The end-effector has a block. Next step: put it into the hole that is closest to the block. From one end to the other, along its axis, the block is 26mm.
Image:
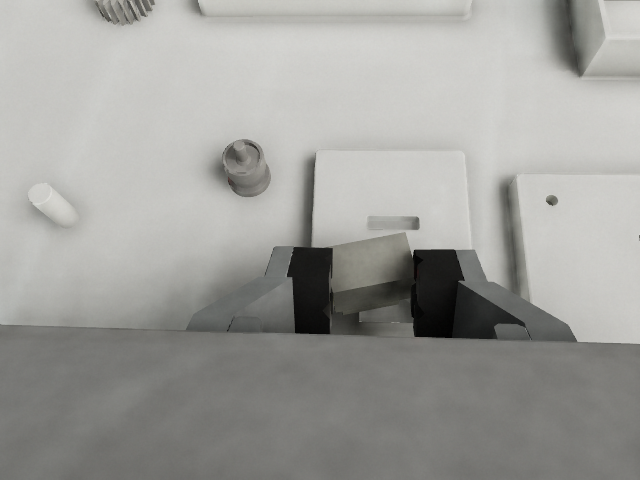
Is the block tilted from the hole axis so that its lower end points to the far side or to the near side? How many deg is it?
near side, 3 degrees
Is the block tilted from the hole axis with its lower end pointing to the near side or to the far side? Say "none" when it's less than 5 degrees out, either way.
none
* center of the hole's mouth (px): (391, 305)
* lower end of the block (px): (367, 296)
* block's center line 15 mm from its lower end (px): (368, 278)
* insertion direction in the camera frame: [0.04, 0.37, 0.93]
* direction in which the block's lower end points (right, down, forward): [0.06, 0.42, 0.90]
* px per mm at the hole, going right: 3.4
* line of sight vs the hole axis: 16 degrees
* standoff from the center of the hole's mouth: 4.4 mm
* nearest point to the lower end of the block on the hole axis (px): (392, 301)
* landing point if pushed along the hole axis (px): (367, 300)
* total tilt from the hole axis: 3 degrees
